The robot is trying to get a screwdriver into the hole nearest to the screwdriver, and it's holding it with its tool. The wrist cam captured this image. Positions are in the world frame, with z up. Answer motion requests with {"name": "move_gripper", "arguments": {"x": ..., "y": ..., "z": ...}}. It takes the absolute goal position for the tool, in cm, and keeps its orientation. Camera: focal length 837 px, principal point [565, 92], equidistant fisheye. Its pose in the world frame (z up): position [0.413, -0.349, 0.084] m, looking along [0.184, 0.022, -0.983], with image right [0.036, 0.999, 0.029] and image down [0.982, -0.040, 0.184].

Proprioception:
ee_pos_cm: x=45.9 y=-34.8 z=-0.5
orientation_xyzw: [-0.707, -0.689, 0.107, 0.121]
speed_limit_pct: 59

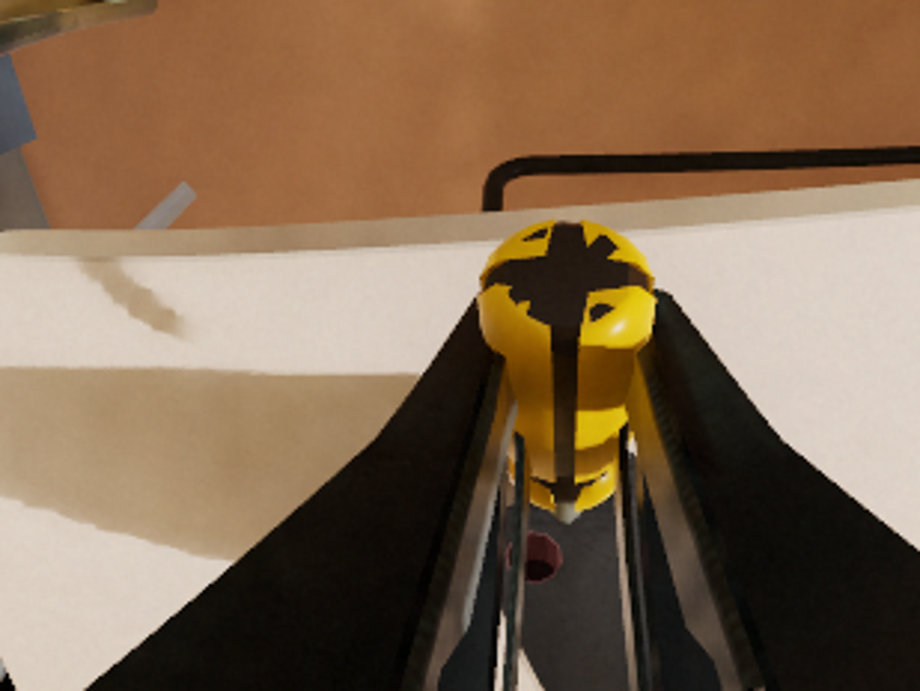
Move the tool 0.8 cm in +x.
{"name": "move_gripper", "arguments": {"x": 46.7, "y": -34.8, "z": -0.5}}
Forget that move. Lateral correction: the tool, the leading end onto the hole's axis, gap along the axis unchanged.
{"name": "move_gripper", "arguments": {"x": 46.2, "y": -35.4, "z": 0.0}}
